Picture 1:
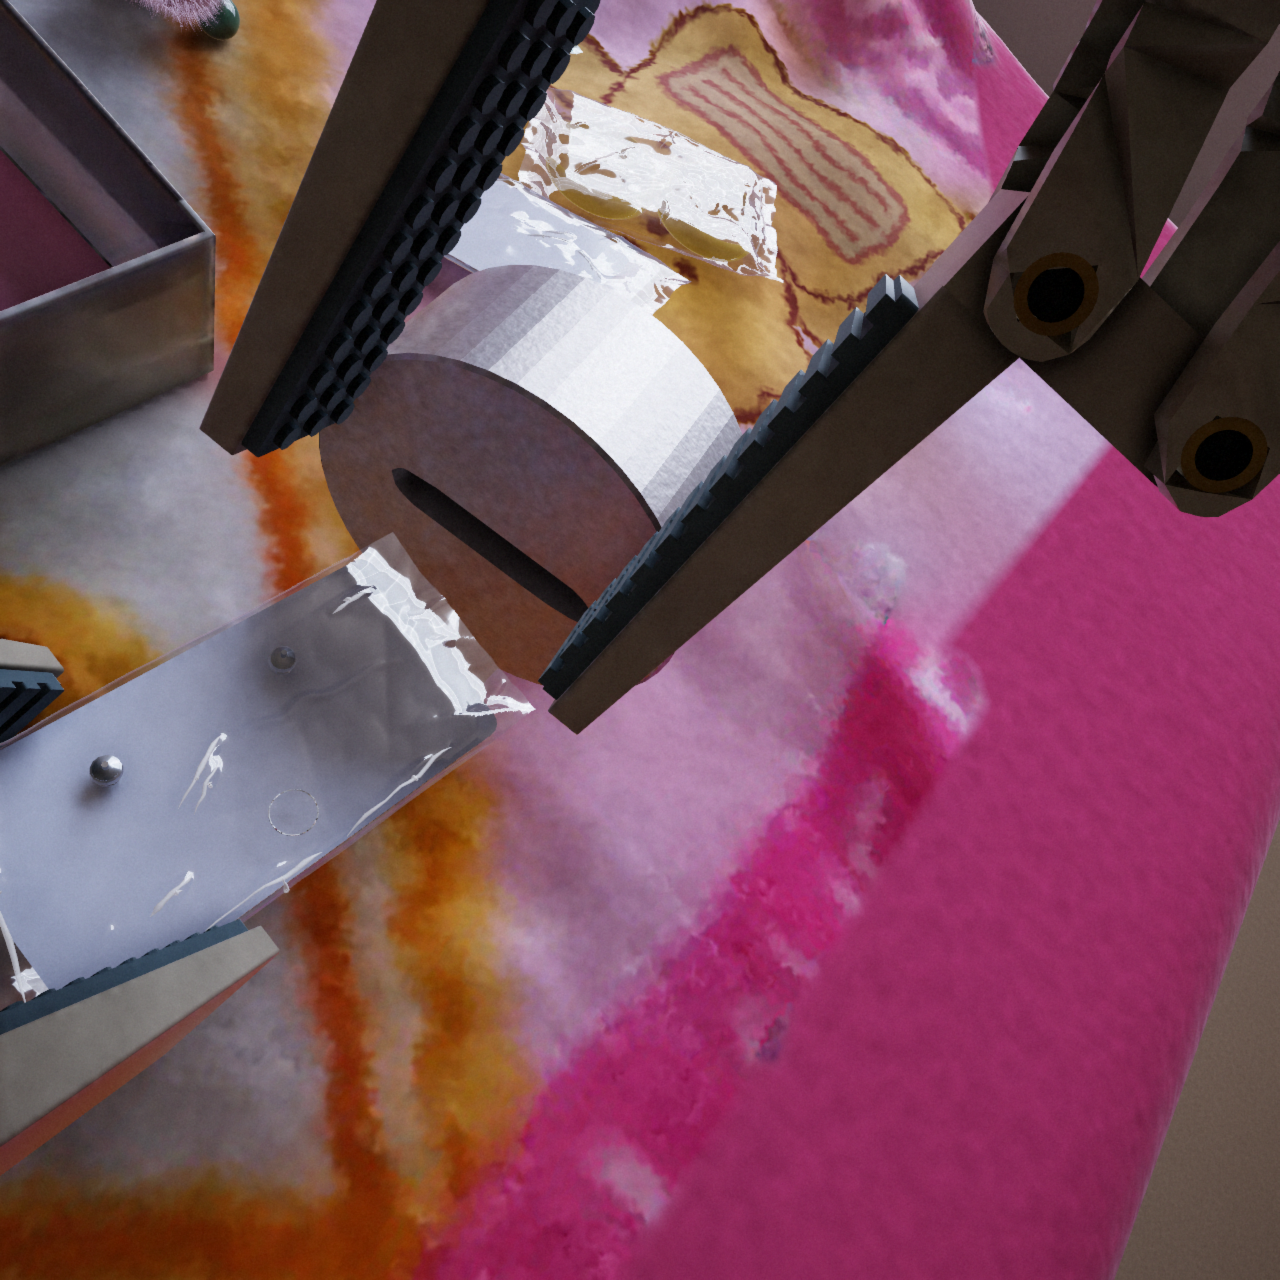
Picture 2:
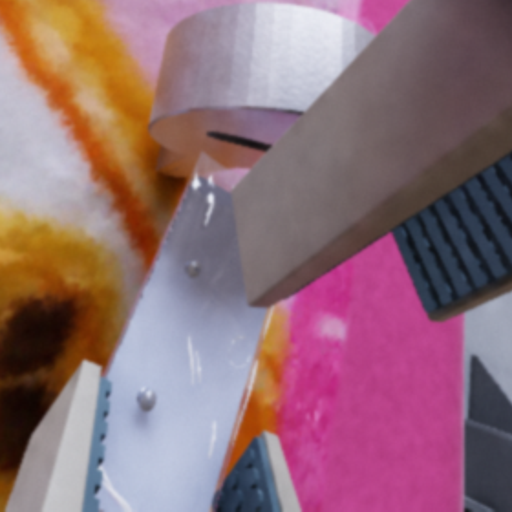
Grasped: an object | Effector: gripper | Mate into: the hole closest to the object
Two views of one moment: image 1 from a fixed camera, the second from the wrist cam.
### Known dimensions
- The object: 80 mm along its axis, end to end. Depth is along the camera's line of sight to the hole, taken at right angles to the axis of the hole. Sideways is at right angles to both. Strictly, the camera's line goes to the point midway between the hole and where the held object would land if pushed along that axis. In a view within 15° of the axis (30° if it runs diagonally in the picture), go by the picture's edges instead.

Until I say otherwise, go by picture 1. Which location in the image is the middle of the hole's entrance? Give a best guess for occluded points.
(492, 547)
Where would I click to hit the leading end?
(463, 620)
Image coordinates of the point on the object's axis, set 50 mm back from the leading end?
(178, 795)
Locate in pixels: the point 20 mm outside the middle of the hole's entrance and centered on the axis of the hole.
(419, 631)
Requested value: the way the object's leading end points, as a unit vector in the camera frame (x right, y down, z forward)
[0.67, -0.49, 0.56]
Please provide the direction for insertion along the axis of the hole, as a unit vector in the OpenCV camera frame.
[0.45, -0.68, 0.58]
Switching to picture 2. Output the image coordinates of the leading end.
(252, 181)
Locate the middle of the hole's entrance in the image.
(266, 148)
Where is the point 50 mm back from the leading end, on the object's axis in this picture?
(180, 379)
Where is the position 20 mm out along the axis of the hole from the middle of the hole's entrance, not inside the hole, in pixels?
(261, 223)
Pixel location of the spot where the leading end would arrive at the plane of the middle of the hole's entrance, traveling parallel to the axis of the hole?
(254, 155)
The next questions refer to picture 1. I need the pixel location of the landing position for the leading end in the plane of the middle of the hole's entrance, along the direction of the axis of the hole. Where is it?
(489, 589)
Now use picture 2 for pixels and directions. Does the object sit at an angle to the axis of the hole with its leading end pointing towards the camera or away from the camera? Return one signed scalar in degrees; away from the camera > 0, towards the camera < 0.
8
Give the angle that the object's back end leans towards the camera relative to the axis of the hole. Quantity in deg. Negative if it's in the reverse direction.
8
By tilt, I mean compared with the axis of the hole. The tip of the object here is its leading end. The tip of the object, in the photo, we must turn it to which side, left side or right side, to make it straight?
left
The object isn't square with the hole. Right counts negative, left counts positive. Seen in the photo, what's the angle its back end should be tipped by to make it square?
-15°
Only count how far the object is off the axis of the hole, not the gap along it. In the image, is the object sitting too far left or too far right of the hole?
Left
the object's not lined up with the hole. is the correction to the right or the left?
to the right
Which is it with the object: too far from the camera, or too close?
Too far from the camera, 10.6 mm.
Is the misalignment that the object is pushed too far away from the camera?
Yes
